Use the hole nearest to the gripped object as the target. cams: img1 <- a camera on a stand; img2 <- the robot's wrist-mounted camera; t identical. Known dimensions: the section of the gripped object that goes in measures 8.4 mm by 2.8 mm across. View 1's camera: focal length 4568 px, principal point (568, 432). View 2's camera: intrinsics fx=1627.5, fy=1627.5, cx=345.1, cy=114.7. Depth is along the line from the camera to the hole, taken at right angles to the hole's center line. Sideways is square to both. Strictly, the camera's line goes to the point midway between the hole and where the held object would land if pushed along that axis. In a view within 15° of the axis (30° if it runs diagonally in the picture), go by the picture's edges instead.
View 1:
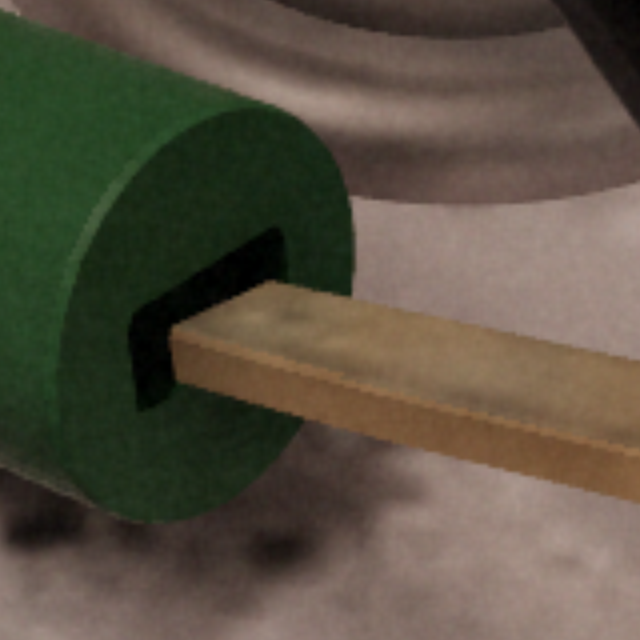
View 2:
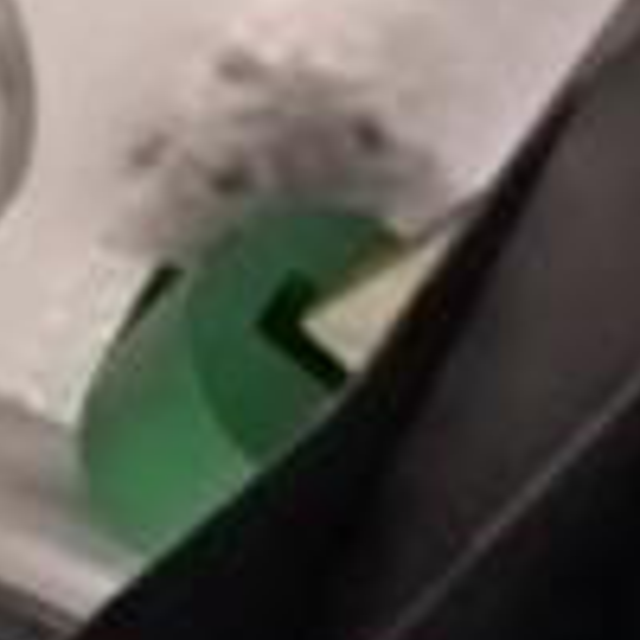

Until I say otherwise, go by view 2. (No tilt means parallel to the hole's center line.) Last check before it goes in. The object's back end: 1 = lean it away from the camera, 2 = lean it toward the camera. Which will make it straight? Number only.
1

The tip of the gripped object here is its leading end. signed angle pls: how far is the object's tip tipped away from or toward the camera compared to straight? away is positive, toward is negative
+8°

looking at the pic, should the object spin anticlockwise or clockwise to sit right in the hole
anticlockwise

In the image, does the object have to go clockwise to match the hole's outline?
No.

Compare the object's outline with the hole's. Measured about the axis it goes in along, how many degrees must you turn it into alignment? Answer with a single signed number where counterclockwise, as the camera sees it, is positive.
+6 degrees

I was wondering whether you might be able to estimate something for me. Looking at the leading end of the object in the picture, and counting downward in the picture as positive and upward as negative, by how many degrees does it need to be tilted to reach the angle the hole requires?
+3°

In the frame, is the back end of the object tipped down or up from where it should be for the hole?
down
